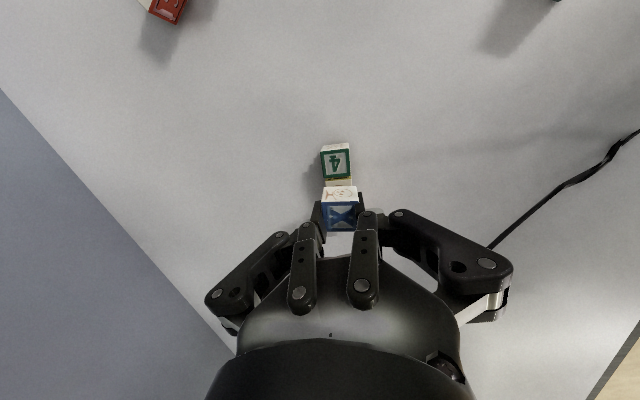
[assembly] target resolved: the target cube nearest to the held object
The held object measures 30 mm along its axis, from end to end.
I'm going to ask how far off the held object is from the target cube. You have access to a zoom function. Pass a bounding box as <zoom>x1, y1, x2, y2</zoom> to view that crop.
<zoom>280, 160, 380, 260</zoom>
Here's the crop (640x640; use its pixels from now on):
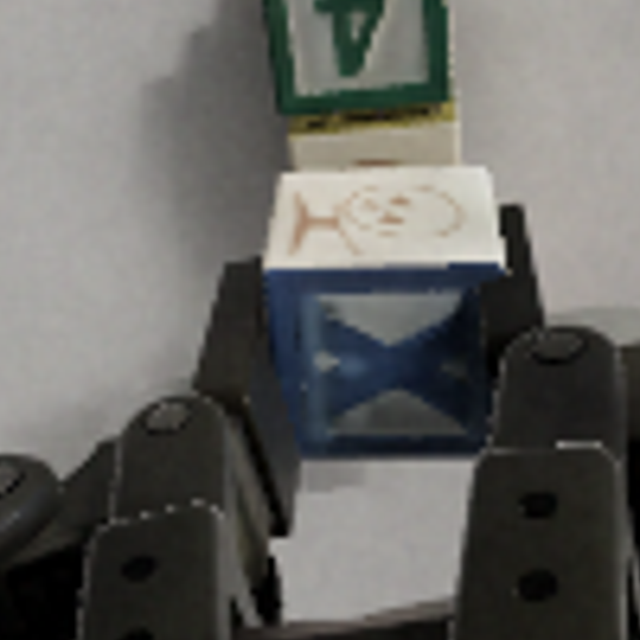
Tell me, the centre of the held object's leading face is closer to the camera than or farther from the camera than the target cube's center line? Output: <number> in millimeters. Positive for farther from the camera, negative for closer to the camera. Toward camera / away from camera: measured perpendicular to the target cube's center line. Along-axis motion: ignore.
0.1
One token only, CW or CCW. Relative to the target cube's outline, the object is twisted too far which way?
CW
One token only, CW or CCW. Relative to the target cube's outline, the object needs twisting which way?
CCW
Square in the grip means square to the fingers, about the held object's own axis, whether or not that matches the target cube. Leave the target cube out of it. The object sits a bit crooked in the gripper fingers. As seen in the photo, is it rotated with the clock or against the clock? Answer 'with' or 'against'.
with
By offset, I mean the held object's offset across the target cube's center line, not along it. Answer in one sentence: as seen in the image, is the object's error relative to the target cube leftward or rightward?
Its error is rightward.
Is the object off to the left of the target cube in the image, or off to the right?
It's off to the right.
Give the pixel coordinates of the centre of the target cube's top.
[375, 169]
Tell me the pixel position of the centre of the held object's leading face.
[386, 257]
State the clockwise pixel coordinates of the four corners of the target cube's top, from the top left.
[283, 135], [458, 117], [465, 203], [296, 219]
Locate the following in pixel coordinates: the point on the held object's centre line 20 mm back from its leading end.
[385, 326]
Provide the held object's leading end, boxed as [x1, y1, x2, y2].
[278, 162, 489, 343]
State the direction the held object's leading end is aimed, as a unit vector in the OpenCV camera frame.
[0.10, -0.46, 0.88]
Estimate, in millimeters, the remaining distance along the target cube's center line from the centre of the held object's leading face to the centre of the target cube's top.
Can't tell exactly at this size: about 19 to 41 mm. A closer look would help.
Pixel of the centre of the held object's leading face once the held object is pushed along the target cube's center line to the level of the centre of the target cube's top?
[388, 170]
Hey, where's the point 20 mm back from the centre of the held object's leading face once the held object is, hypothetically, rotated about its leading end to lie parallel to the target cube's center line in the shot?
[383, 324]
